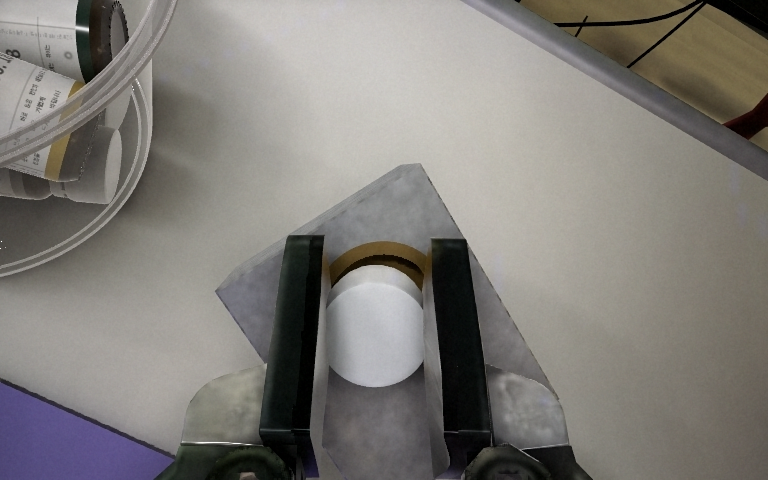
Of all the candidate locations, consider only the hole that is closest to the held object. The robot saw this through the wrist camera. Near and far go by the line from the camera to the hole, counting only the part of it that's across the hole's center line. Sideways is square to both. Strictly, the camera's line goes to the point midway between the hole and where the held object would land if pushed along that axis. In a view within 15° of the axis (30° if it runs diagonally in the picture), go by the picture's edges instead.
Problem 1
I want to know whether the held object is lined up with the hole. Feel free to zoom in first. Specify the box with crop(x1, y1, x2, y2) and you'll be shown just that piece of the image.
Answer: crop(260, 170, 490, 400)
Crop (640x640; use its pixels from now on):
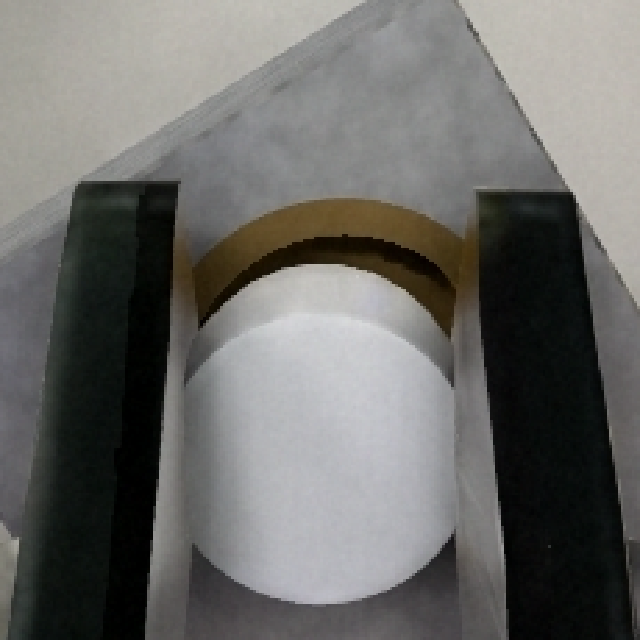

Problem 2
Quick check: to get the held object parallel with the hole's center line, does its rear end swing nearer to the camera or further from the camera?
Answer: nearer

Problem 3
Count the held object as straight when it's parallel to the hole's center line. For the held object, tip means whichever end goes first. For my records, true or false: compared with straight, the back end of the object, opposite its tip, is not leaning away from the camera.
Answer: False

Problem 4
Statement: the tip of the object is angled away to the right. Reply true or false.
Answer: true

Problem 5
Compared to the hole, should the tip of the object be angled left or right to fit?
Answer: Left.

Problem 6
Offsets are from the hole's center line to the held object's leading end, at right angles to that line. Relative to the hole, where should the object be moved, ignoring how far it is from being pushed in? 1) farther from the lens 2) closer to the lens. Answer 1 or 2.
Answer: 1

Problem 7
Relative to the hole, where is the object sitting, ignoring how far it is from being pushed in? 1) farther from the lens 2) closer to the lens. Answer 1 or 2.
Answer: 2
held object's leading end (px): (322, 393)
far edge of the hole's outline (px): (401, 527)
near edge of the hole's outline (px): (279, 248)
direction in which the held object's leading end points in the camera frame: [0.01, -0.22, 0.97]
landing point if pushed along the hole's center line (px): (319, 385)
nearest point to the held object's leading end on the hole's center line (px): (345, 398)
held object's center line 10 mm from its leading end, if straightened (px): (337, 430)
